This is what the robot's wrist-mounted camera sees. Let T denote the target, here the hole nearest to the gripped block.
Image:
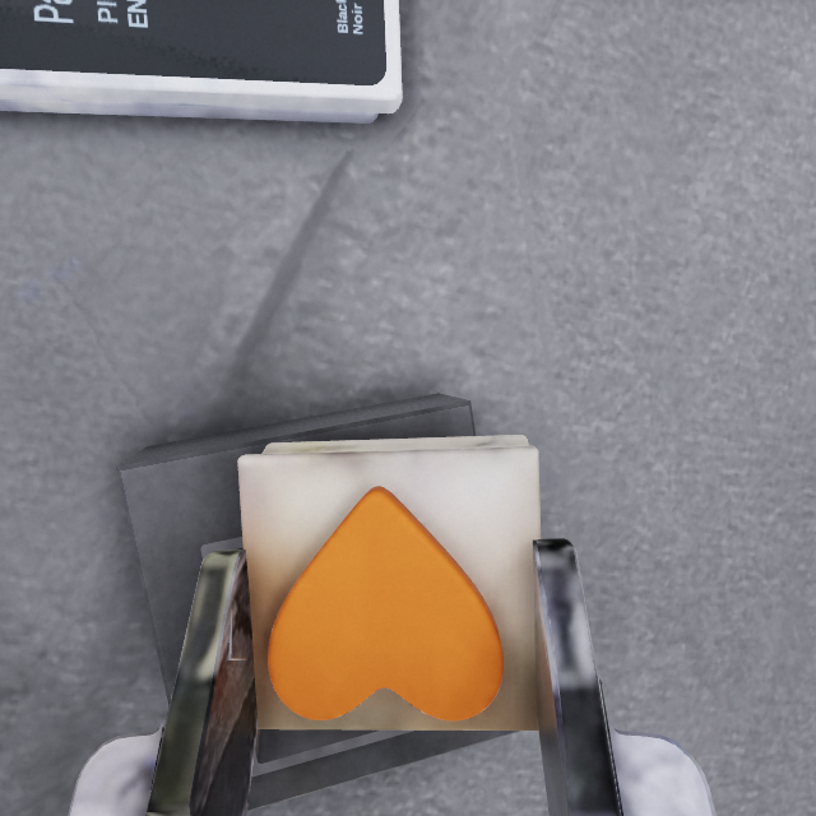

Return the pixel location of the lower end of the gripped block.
[400, 559]
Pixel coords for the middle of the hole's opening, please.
[352, 632]
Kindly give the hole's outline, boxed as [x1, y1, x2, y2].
[214, 503, 476, 764]
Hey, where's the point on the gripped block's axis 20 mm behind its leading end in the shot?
[390, 598]
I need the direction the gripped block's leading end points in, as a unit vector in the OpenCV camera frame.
[0.08, -0.07, 0.99]
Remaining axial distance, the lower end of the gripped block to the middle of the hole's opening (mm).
19.4 mm
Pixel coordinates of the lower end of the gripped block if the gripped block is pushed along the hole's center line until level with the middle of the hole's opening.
[384, 531]
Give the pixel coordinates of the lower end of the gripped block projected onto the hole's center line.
[363, 676]
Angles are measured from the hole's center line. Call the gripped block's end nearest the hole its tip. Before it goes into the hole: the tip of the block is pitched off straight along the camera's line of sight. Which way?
Away from the lens
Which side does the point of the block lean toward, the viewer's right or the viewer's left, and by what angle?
The viewer's right, 15°
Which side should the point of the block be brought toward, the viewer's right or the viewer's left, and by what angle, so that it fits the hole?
The viewer's left, 15°
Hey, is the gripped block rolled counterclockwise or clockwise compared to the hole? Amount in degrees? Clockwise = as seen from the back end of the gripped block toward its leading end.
Clockwise, 7 degrees
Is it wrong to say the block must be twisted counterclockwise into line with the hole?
No
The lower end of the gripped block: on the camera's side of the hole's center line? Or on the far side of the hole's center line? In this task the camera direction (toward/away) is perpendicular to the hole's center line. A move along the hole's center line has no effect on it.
Camera's side
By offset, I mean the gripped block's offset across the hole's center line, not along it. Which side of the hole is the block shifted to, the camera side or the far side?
The camera side, 19.5 mm.
